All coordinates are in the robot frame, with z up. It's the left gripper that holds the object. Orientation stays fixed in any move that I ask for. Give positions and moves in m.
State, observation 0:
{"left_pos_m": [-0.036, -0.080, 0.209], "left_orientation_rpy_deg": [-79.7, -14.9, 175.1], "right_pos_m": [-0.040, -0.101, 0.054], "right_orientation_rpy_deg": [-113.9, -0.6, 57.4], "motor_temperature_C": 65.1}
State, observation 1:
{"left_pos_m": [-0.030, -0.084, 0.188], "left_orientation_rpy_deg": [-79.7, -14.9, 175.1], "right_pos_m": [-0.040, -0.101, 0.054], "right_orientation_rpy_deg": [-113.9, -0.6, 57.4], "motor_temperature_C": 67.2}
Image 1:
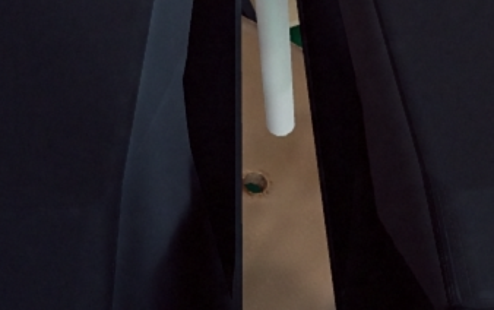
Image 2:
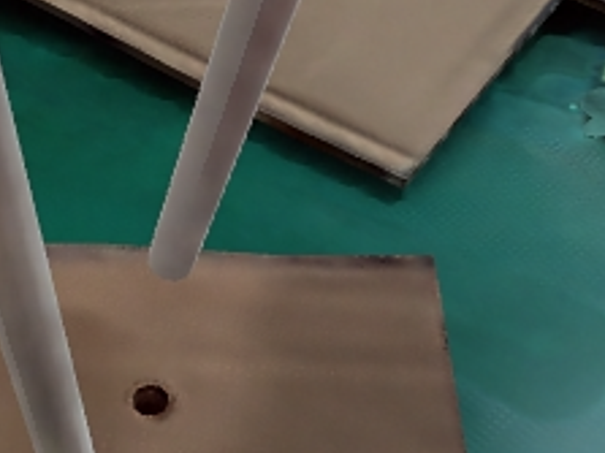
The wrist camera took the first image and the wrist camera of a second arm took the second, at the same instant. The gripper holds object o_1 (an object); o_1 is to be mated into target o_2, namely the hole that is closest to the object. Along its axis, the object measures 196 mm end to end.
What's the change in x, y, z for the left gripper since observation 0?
[0.006, -0.004, -0.021]

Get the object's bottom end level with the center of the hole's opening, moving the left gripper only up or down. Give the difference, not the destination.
[0.000, 0.000, -0.023]

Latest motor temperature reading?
67.2 C

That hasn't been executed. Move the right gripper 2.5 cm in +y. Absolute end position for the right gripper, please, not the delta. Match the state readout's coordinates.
[-0.040, -0.076, 0.054]
